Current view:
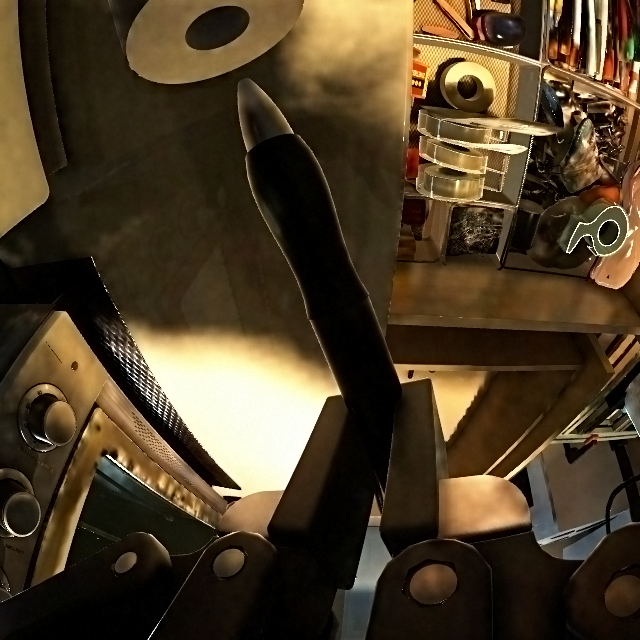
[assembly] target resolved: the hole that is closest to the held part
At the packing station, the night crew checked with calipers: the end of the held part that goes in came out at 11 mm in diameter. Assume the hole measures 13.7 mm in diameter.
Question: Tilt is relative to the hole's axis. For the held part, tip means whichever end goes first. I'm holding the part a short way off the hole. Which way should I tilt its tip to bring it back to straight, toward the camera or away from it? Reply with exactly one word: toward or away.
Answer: toward

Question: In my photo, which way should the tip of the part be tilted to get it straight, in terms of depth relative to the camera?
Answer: Toward the camera

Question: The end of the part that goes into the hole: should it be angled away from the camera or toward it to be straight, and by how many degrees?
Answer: Toward the camera, 3°

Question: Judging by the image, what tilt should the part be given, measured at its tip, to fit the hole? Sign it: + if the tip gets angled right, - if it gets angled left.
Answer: -2°

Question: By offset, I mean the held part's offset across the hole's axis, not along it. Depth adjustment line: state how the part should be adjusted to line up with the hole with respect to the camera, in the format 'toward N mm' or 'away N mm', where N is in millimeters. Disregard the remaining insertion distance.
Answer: toward 2.2 mm

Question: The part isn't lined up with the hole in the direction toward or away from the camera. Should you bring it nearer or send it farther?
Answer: Nearer

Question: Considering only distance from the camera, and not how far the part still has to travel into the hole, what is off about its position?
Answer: It is too far from the camera
